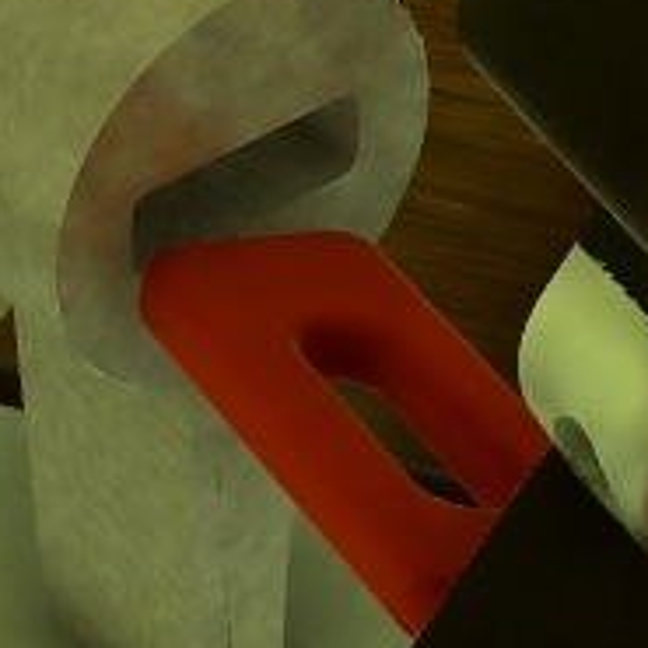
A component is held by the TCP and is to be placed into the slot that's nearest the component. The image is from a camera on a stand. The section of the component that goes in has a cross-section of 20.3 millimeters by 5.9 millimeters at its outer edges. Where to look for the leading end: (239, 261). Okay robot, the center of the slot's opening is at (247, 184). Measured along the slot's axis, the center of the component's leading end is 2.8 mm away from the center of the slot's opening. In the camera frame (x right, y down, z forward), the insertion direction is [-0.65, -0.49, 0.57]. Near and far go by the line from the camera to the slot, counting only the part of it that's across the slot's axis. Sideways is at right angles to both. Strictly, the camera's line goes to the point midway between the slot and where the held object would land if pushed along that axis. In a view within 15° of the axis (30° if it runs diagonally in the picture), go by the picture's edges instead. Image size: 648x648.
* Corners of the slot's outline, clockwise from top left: (130, 200), (360, 87), (358, 168), (132, 282)
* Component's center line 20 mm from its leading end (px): (358, 392)
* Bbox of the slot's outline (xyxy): [130, 87, 360, 282]
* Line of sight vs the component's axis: 41 degrees
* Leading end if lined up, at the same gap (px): (269, 201)
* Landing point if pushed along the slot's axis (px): (217, 244)
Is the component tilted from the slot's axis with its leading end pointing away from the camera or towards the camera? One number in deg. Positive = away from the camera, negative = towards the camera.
+12
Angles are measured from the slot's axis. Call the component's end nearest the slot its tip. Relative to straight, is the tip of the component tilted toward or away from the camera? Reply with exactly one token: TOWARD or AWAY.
AWAY
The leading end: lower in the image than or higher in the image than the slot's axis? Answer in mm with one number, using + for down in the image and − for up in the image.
+5.1
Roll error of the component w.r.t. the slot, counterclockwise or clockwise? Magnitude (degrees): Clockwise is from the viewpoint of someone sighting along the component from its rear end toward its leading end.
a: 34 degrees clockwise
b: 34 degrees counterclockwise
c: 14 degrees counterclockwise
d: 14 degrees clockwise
d
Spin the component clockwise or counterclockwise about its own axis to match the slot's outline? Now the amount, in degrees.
14 degrees counterclockwise
